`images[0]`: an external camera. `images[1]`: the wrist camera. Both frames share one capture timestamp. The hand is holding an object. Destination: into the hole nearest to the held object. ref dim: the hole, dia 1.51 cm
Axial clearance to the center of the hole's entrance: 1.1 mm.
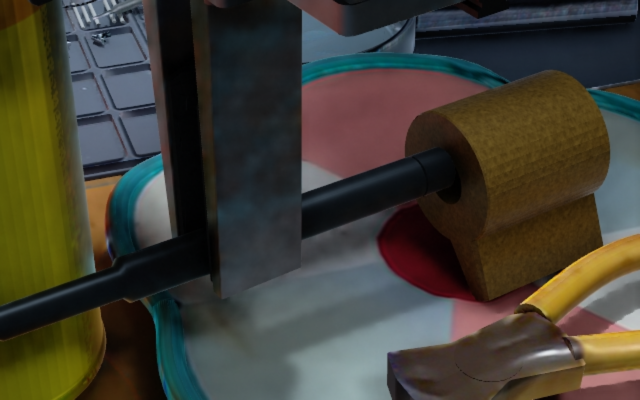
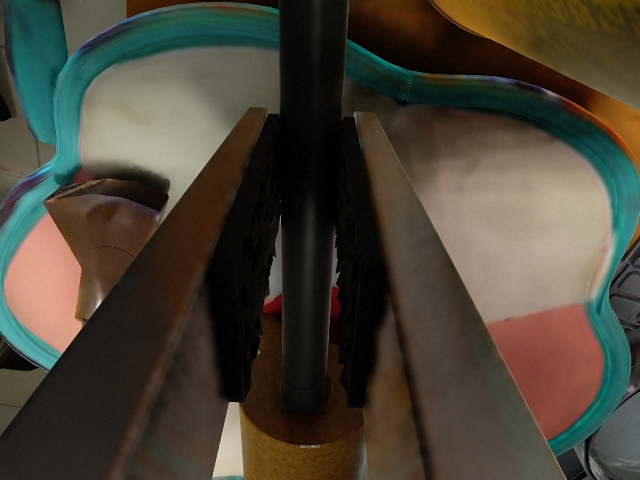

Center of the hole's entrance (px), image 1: (444, 178)
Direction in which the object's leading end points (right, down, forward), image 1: [0.83, -0.29, 0.47]
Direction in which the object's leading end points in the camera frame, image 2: [-0.04, 0.84, 0.54]
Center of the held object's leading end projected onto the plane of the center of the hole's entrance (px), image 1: (446, 165)
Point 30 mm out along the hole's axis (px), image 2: (310, 303)
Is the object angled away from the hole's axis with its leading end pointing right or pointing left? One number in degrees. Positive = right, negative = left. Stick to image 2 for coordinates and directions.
1
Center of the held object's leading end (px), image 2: (303, 396)
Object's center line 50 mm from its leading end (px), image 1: (290, 221)
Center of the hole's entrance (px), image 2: (306, 385)
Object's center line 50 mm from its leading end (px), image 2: (307, 244)
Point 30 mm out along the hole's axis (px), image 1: (355, 212)
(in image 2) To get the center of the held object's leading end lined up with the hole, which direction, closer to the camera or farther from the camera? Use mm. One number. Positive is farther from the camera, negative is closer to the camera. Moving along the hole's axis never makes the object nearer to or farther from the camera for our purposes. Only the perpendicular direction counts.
4.6
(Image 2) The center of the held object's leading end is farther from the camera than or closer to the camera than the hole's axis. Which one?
Closer
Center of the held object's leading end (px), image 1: (443, 166)
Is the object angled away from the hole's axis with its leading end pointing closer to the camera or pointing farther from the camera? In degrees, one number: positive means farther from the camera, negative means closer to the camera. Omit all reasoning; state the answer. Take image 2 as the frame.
1
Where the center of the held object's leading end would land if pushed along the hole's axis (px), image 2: (303, 398)
